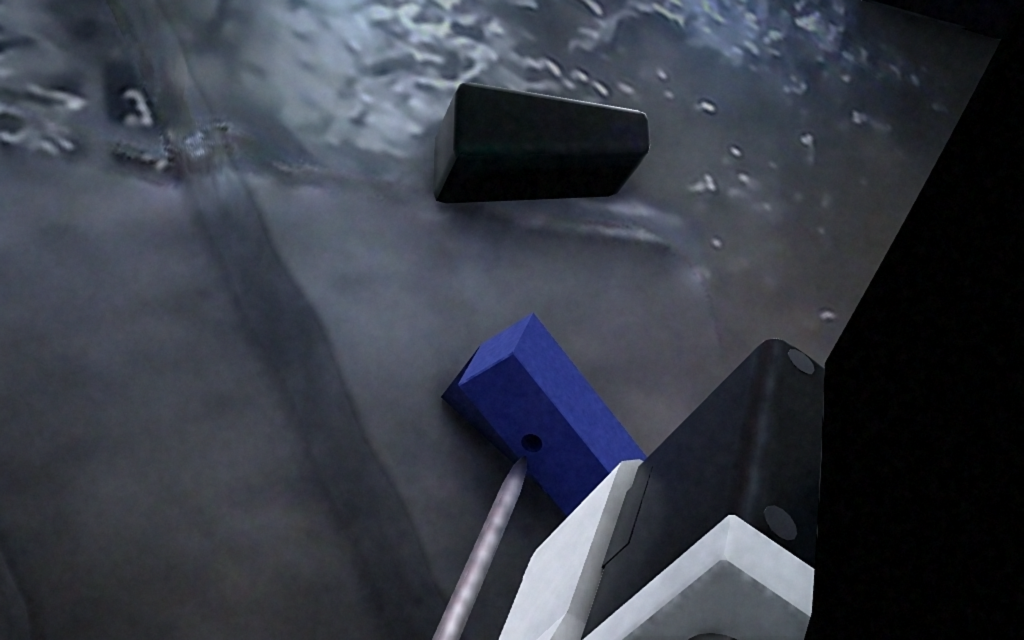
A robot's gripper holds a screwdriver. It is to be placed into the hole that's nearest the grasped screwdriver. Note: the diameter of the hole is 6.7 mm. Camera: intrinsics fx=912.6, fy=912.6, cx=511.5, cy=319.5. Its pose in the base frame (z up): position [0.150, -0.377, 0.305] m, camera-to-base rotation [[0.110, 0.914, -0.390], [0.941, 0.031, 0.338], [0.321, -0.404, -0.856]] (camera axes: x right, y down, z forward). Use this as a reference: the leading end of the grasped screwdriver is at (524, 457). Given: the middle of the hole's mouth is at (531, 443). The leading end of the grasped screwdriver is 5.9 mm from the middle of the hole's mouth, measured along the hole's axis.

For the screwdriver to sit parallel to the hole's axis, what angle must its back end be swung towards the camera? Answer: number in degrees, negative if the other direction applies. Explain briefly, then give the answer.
If it were straight, the screwdriver would be seen about 38° from end-on
It's seen about 37° from end-on
Its back end leans 38 - 37 = 1° closer to the camera, so its leading end points farther from the camera
=> -1
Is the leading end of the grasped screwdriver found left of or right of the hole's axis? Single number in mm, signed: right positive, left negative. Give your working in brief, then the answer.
Leading end at (524, 457), hole at (531, 443)
Gap along the axis ≈ 5.9 mm
Pushed straight in, it lands at (528, 446)
Its miss has a component of 1.4 px left
Scale that way ≈ 3.25 px/mm
Offset = 1.4 / 3.25 = 0.4 mm
=> -0.4
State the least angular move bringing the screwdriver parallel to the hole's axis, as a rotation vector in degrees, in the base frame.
[0, 1, 1]
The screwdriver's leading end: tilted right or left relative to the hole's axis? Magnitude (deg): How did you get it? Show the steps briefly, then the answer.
Leading end at (524, 457)
50 mm back along its center line: (478, 566)
If it were straight, that would be at (479, 570)
The difference has a component of 2.0 px left
At about 3.92 px/mm, that's 2.0 / 3.92 = 0.5 mm
Its back end leans asin(0.5 / 50) = 1° that way, so its leading end points right
=> right, 1°
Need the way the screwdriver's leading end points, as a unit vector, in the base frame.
[-0.70, 0.51, -0.49]
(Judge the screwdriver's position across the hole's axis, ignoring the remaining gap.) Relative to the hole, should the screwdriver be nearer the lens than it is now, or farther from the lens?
Nearer
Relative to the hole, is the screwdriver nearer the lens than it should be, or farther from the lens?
Farther
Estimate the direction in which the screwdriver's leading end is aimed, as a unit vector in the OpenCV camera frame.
[0.25, -0.43, 0.87]
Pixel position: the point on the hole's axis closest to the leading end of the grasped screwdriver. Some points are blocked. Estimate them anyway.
(527, 454)
